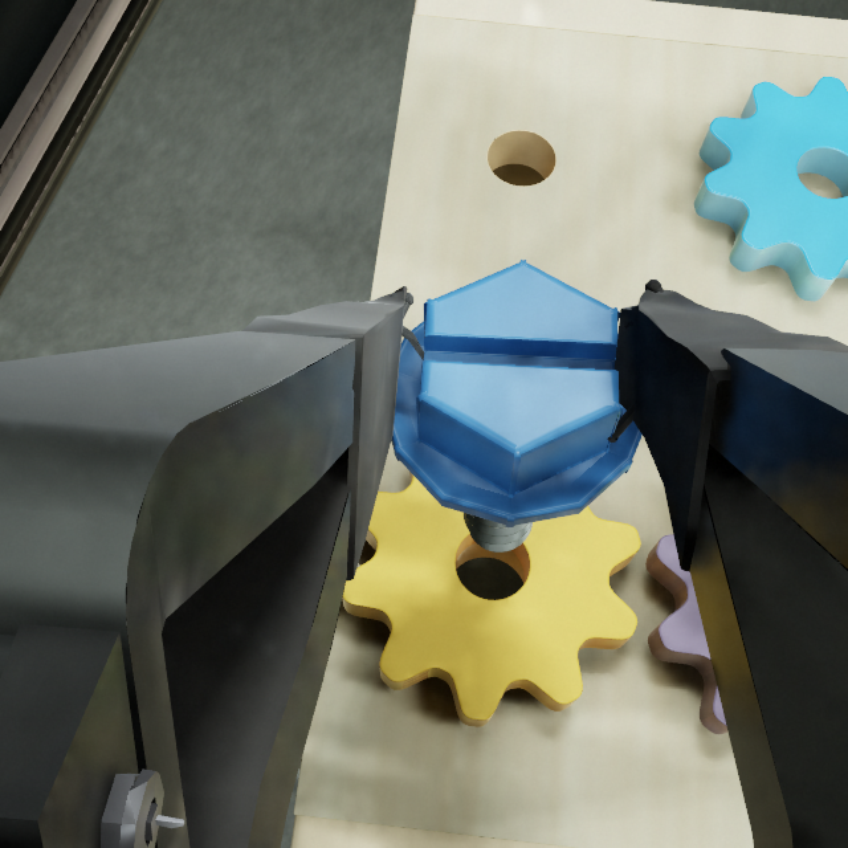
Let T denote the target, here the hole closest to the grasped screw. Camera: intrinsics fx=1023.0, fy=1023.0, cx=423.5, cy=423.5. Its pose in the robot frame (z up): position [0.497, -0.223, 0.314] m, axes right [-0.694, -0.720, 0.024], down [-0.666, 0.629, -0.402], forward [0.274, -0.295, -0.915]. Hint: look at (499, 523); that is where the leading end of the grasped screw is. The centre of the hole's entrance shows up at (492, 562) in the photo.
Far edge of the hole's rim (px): (502, 528)
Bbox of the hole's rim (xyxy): [455, 526, 529, 599]
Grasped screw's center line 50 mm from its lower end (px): (519, 386)
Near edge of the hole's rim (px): (482, 598)
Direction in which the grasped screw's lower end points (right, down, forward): [0.02, 0.43, 0.90]
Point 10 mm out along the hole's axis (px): (497, 546)
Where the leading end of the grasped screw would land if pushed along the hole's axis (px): (493, 544)

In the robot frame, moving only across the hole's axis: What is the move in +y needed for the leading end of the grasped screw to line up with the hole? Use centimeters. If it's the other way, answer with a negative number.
+0.26

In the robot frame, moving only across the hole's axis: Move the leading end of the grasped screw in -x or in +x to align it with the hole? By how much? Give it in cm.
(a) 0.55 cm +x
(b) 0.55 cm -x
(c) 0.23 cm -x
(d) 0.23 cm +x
c

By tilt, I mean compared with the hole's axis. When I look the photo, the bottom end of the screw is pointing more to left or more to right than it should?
right

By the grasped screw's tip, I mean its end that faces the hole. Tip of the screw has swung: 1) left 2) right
2

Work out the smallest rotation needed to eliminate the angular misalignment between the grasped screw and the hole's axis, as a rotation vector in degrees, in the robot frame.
[0, -3, 0]

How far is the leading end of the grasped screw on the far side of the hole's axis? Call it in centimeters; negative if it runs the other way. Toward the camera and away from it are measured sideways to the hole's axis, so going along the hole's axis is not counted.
+0.33

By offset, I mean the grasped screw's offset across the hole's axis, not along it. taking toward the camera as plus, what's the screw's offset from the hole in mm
-3.3 mm

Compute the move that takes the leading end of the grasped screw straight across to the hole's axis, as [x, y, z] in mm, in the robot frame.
[-2.3, 2.6, 0.0]

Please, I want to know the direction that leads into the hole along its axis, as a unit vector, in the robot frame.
[0.00, 0.00, -1.00]

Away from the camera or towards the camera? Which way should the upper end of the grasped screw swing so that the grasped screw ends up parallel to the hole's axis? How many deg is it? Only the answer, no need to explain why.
Towards, 1°

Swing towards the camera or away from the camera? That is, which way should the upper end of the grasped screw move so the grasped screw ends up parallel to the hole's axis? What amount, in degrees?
Towards, 1°

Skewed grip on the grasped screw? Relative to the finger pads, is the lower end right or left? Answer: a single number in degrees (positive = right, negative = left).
-1
